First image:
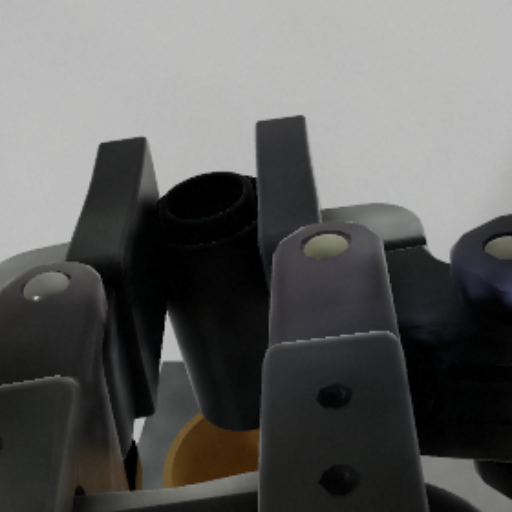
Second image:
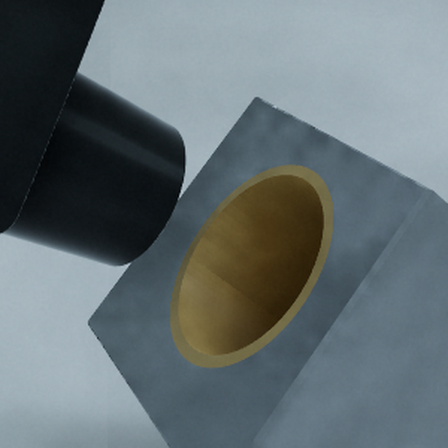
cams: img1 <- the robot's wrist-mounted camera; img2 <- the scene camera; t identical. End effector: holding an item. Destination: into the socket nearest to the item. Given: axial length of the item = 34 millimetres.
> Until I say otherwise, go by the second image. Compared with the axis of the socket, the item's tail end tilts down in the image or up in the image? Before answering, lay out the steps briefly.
Leading end at (141, 194)
10 mm back along its center line: (67, 162)
If it were straight, that would be at (76, 146)
The difference has a component of 18.3 px down in the image
At about 9.6 px/mm, that's 18.3 / 9.6 = 1.9 mm
Its tail end leans asin(1.9 / 10) = 11° that way, so its leading end points up in the image
Answer: down
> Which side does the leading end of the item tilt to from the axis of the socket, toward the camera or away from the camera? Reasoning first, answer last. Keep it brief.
Leading end at (141, 194)
10 mm back along its center line: (67, 162)
If it were straight, that would be at (76, 146)
The difference has a component of 1.4 px toward the camera
At about 3.81 px/mm, that's 1.4 / 3.81 = 0.4 mm
Its tail end leans asin(0.4 / 10) = 2° that way, so its leading end points away from the camera
Answer: away
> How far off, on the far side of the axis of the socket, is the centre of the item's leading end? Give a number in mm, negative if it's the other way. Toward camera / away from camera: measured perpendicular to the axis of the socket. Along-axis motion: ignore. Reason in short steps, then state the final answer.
The second image: leading end at (141, 194), socket at (248, 260)
The first image: leading end at (252, 393), socket at (240, 461)
Let g be the gap along the axis, d the offset away from the second image's camera, and s the offset downward in the second image
s ≈ 1.1 mm
In the second image it looks 14.0 mm out along the axis: 0.81 g + 0.59 d = 14.0
In the first image it looks 4.5 mm across the axis (right is positive): 0.93 d + 0.37 s = 4.5
Solving: g = 14.1 mm, d = 4.4 mm
Answer: 4.4
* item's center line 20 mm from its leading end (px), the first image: (225, 278)
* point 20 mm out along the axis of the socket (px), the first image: (214, 372)
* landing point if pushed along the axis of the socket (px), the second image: (225, 254)
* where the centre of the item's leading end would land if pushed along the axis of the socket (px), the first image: (269, 454)
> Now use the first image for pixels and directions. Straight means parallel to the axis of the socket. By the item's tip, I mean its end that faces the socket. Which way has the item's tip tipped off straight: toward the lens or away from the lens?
Toward the lens, by 11°.
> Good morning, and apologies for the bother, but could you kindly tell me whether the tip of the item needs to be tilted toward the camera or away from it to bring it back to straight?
Away
